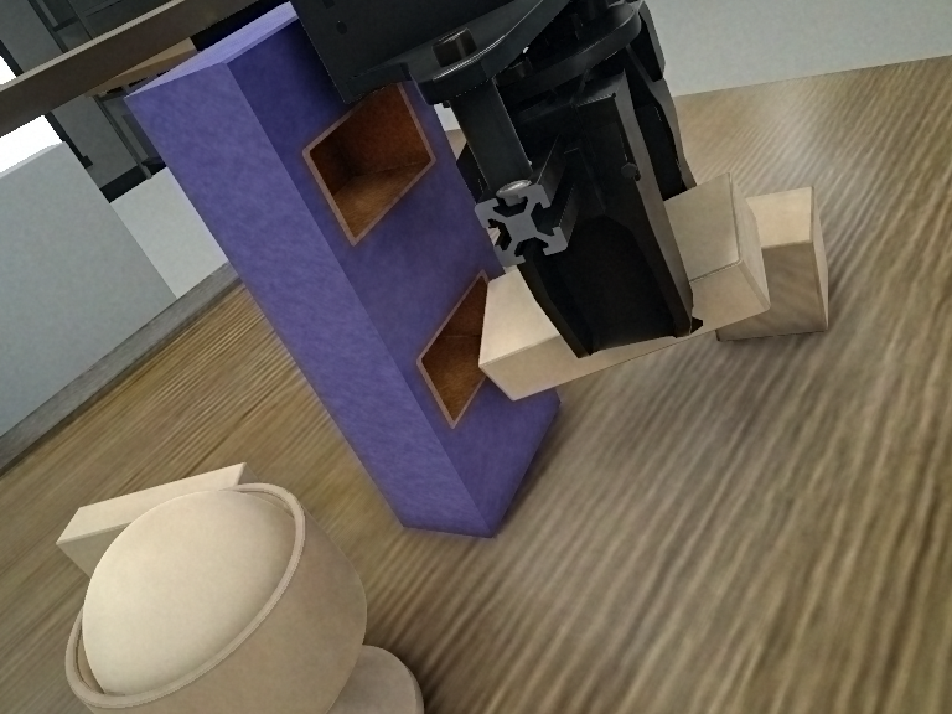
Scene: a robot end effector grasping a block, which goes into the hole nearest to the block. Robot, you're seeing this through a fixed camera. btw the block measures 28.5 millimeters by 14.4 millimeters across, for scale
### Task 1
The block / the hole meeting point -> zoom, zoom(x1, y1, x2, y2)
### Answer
zoom(370, 60, 930, 620)
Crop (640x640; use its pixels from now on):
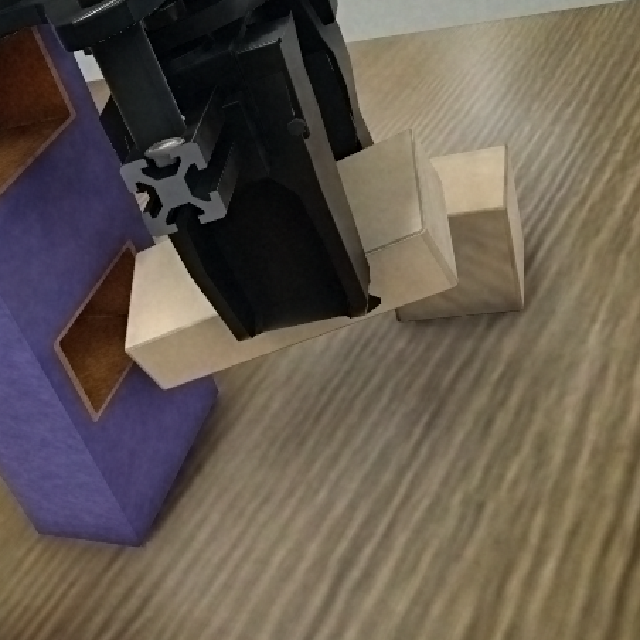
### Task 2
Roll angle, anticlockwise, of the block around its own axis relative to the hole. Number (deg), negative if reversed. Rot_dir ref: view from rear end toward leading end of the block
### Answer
12
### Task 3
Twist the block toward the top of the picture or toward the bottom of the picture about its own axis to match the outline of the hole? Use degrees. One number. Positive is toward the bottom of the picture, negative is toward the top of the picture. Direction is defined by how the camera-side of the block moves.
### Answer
-12
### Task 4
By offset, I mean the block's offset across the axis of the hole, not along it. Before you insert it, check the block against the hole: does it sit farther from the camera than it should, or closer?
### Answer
Closer
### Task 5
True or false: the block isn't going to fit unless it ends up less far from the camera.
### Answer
False
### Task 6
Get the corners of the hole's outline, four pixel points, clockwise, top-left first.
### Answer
(129, 244), (160, 314), (97, 415), (58, 343)
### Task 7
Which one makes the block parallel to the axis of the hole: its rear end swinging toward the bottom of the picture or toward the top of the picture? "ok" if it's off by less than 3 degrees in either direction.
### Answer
down
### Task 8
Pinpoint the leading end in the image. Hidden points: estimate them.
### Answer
(148, 320)
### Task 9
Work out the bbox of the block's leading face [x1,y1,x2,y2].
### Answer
[120, 251, 172, 393]
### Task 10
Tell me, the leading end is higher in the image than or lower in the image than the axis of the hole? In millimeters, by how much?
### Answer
1.2 mm higher
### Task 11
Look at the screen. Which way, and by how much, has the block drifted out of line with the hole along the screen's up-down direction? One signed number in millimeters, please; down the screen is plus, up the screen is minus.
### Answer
-1.2 mm
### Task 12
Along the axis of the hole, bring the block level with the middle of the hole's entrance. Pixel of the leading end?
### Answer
(107, 322)
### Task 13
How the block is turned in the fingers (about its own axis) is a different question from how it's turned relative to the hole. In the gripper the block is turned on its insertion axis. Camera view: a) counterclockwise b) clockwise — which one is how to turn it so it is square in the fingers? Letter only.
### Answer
b
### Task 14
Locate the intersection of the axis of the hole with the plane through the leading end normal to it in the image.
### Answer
(153, 325)
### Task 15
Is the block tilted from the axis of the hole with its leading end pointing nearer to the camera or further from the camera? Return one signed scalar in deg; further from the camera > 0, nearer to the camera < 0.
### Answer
-3
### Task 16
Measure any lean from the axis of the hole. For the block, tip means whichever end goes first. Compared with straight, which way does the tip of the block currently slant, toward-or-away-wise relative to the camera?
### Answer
Toward the camera
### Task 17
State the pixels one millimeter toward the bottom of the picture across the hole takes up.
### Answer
4.6
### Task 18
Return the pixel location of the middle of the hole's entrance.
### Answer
(113, 327)
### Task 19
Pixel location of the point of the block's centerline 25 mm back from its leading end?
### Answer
(254, 277)
